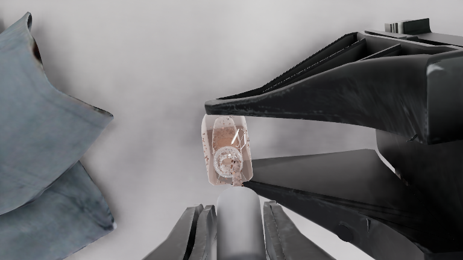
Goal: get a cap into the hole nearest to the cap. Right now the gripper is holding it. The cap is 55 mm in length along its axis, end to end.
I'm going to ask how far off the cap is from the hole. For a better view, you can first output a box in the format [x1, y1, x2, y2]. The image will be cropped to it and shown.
[190, 120, 290, 220]
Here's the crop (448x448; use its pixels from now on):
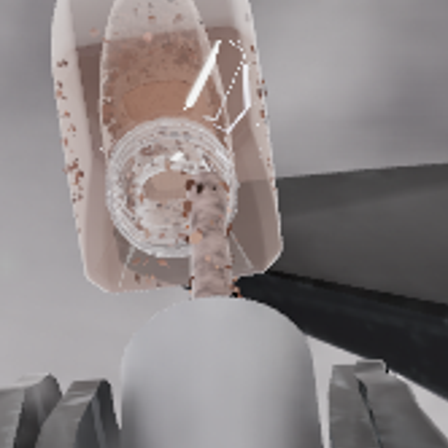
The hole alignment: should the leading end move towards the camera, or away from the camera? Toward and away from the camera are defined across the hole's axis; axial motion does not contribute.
Away
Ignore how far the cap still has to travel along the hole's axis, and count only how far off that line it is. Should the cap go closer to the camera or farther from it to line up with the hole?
Farther
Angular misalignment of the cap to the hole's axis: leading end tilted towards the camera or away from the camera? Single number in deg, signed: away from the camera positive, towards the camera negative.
-17
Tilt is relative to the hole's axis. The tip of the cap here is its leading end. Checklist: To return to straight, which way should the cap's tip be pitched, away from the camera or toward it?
The tip should be pitched 17° away from the camera.
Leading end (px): (205, 185)
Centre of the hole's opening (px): (172, 204)
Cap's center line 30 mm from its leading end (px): (218, 418)
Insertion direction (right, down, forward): [-0.02, -0.25, 0.97]
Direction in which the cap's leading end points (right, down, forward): [-0.03, -0.52, 0.85]
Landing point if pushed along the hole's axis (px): (204, 174)
